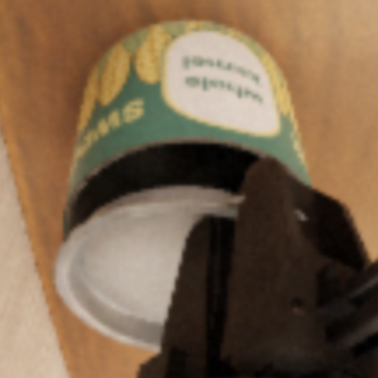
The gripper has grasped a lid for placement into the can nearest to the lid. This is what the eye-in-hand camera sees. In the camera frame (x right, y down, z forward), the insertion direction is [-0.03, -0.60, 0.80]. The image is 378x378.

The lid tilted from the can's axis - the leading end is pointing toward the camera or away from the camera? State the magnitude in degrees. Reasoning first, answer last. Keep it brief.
If it were straight, the lid would be seen about 50° from end-on
It's seen about 54° from end-on
Its tail end leans 54 - 50 = 4° away from the camera, so its leading end points toward the camera
Final answer: Toward, 4 degrees

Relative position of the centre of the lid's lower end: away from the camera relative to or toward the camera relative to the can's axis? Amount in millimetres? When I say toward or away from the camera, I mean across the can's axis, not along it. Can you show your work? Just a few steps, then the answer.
Leading end at (190, 264), can at (190, 236)
Gap along the axis ≈ 5.6 mm
Pushed straight in, it lands at (190, 248)
Its miss has a component of 12.0 px away from the camera
Scale that way ≈ 2.6 px/mm
Offset = 12.0 / 2.6 = 4.6 mm
Final answer: Away, 4.6 mm

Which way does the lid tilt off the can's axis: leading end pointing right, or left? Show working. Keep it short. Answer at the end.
Leading end at (190, 264)
10 mm back along its center line: (188, 297)
If it were straight, that would be at (191, 295)
The difference has a component of 3.1 px left
At about 4.13 px/mm, that's 3.1 / 4.13 = 0.8 mm
Its tail end leans asin(0.8 / 10) = 5° that way, so its leading end points right
Final answer: Right

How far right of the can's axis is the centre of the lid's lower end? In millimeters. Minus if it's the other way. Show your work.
Leading end at (190, 264), can at (190, 236)
Gap along the axis ≈ 5.6 mm
Pushed straight in, it lands at (190, 248)
Its miss has a component of 1.2 px left
Scale that way ≈ 3.91 px/mm
Offset = 1.2 / 3.91 = 0.3 mm
Final answer: -0.3
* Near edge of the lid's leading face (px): (186, 185)
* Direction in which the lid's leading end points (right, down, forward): [0.04, -0.66, 0.75]
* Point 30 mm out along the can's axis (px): (194, 333)
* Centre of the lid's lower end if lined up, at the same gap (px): (191, 252)
